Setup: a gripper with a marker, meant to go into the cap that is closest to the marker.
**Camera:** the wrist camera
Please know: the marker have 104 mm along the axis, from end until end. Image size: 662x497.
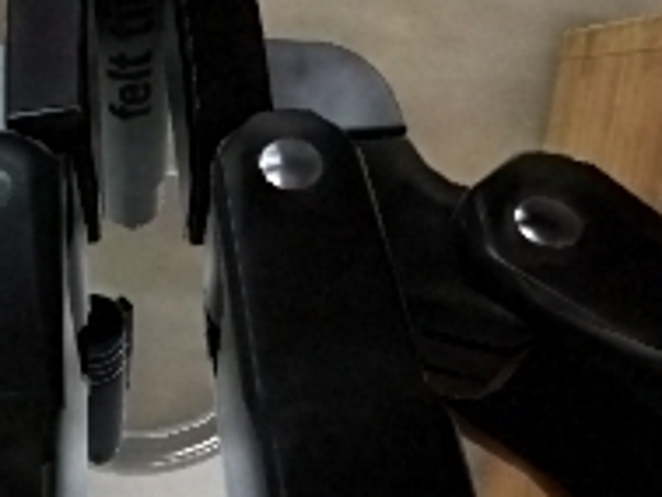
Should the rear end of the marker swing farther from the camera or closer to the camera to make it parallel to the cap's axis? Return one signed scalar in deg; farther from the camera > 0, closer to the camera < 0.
+7

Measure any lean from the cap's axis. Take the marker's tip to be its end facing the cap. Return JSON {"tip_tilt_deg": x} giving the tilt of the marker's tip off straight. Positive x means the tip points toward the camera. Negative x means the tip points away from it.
{"tip_tilt_deg": -7}

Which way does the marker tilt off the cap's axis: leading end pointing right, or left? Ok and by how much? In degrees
1° right

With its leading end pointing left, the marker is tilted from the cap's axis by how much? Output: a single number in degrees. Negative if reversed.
-1

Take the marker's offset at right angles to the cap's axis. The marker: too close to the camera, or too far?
Too close
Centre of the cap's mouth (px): [91, 320]
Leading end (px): [132, 227]
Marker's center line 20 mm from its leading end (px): [130, 151]
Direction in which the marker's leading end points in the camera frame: [-0.04, 0.58, 0.81]
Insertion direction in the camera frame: [-0.05, 0.67, 0.74]
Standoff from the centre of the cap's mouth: 28.4 mm
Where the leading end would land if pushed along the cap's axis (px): [133, 326]
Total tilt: 7°
